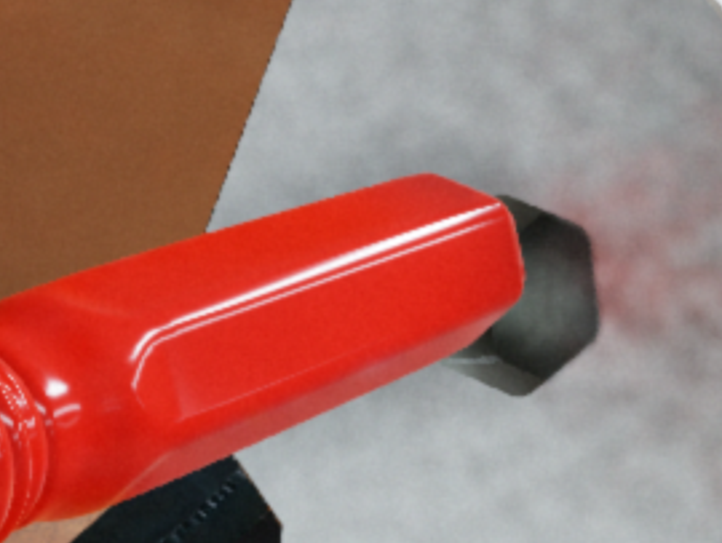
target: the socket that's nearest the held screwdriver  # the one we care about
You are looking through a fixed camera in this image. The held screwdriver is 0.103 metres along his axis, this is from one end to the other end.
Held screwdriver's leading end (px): (462, 253)
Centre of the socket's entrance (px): (510, 295)
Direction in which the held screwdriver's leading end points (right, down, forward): [0.28, -0.18, 0.94]
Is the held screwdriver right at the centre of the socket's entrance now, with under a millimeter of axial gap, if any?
No
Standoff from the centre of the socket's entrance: 10 mm
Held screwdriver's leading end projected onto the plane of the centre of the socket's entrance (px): (522, 258)
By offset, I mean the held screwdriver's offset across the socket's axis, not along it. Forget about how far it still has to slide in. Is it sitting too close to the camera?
Yes
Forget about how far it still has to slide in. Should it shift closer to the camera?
No
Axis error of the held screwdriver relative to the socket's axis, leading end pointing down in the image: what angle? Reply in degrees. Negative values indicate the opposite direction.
-12
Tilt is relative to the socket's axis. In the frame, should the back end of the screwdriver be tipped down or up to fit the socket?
up
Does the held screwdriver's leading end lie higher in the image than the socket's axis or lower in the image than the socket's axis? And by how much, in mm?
3 mm higher
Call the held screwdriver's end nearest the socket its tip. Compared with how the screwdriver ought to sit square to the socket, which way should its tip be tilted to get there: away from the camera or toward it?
Away from the camera
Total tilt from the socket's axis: 13°
